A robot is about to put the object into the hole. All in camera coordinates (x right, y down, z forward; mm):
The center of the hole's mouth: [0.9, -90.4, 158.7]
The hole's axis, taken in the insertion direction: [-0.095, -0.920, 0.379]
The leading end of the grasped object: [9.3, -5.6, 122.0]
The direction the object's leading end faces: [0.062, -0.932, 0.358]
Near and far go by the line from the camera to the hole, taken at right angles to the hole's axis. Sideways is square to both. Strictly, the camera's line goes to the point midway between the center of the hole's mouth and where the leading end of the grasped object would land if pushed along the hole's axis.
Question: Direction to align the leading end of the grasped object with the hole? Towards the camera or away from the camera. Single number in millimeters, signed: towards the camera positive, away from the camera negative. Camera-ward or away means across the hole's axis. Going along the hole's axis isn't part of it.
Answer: -1.6

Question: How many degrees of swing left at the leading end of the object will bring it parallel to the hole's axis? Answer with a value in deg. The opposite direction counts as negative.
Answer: +9

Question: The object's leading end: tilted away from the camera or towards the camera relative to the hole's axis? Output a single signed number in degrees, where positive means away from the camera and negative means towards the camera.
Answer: 0
